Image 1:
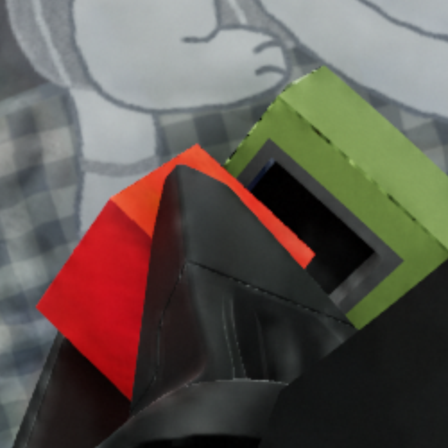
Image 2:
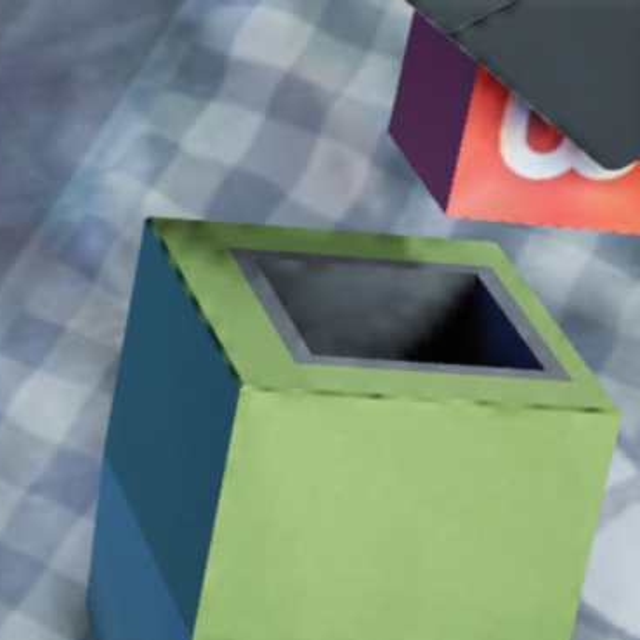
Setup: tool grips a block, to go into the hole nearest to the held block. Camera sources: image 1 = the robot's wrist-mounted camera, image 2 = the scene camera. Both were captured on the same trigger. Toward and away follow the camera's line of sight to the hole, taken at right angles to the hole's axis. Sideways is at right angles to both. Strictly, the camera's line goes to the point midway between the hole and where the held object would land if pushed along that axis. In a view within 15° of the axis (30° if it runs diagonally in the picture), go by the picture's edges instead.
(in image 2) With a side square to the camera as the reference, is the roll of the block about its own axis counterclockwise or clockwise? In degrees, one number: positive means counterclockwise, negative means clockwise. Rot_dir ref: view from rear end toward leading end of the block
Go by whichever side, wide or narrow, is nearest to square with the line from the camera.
21
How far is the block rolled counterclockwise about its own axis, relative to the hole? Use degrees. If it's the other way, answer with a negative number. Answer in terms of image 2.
-1
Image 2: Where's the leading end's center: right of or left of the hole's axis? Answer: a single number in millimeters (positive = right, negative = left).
13
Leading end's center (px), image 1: [212, 247]
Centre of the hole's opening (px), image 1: [283, 256]
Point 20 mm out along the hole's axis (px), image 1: [250, 297]
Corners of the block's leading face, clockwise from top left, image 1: [197, 143], [315, 253], [225, 340], [122, 242]
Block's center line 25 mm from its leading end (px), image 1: [148, 307]
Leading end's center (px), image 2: [521, 184]
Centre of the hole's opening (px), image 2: [396, 313]
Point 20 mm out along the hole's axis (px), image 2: [424, 176]
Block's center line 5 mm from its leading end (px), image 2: [529, 149]
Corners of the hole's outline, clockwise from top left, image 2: [253, 257], [476, 273], [545, 370], [312, 355]
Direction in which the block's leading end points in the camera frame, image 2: [-0.17, 0.91, 0.38]
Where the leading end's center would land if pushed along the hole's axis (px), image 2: [490, 330]
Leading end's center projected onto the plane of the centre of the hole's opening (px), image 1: [252, 208]
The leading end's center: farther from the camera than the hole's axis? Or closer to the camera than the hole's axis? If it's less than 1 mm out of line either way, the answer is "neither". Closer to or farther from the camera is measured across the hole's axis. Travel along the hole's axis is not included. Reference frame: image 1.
Closer
